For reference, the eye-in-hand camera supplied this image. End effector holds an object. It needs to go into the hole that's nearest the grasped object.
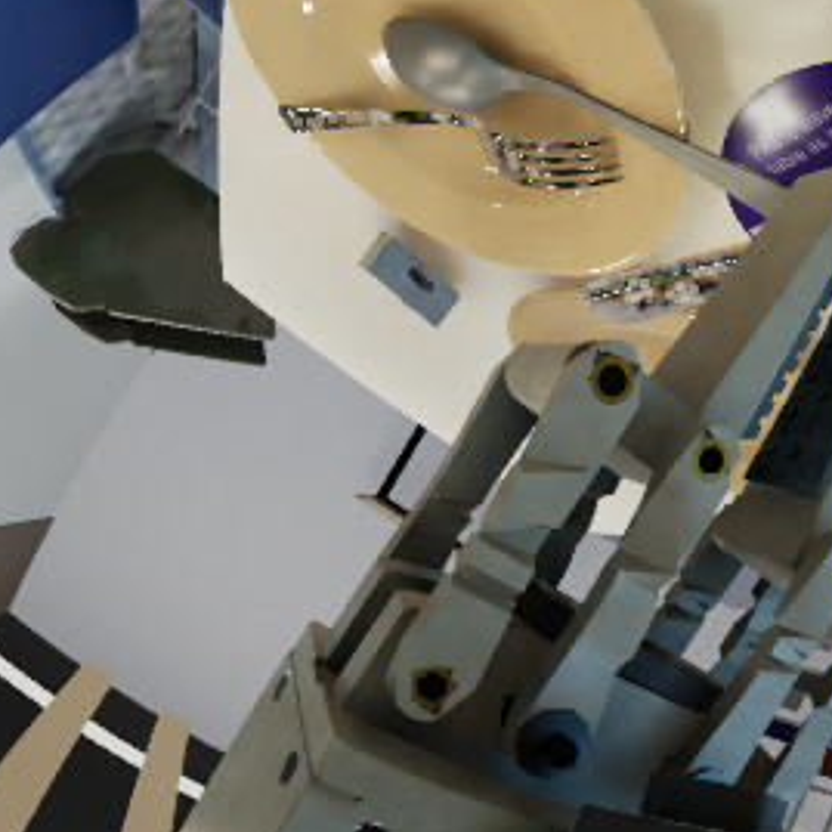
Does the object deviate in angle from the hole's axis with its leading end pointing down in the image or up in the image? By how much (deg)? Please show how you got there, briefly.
Leading end at [597, 308]
50 mm back along its center line: [703, 276]
If it were straight, that would be at [692, 333]
The difference has a component of 54.9 px up in the image
At about 4.02 px/mm, that's 54.9 / 4.02 = 13.7 mm
Its tail end leans asin(13.7 / 50) = 16° that way, so its leading end points down in the image
So: 16° down
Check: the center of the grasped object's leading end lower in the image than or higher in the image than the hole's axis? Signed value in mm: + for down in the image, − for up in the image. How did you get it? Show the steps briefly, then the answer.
Leading end at [597, 308], hole at [421, 280]
Gap along the axis ≈ 231.6 mm
Pushed straight in, it lands at [419, 261]
Its miss has a component of 19.3 px up in the image
Scale that way ≈ 1.66 px/mm
Offset = 19.3 / 1.66 = 11.6 mm
So: -11.6
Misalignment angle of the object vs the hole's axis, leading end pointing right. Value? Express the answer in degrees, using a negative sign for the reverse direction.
-6
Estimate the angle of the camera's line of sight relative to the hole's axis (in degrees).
14
